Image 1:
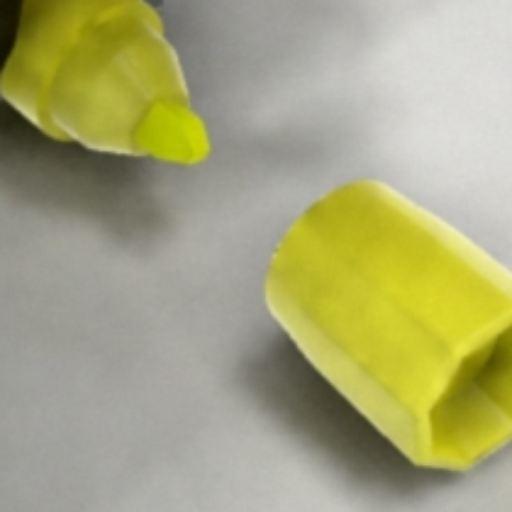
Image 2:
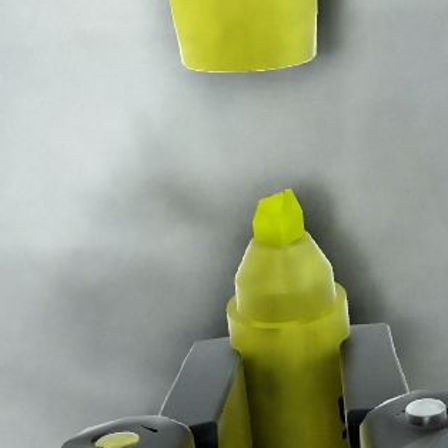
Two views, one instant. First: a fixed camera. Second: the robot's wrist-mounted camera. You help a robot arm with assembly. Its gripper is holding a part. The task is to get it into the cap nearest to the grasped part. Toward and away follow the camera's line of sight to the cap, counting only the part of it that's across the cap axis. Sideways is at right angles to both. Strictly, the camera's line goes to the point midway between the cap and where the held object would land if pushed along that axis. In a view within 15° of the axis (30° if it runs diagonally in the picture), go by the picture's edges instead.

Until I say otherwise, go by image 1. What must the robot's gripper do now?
It's lined up and straight, so slide it straight in.
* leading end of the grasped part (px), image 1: (203, 161)
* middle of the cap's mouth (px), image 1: (330, 250)
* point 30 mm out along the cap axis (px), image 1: (133, 78)
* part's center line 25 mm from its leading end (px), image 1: (39, 21)
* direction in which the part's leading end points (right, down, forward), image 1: [0.62, 0.56, -0.55]
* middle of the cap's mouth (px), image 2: (250, 59)
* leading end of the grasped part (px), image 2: (277, 187)
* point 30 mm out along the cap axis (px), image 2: (270, 283)
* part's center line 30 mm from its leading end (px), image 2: (300, 394)
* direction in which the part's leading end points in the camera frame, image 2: [-0.06, -0.96, -0.28]
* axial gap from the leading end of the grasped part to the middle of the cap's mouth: 16.7 mm
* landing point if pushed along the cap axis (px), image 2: (266, 58)
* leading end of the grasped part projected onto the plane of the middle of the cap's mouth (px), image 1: (314, 259)
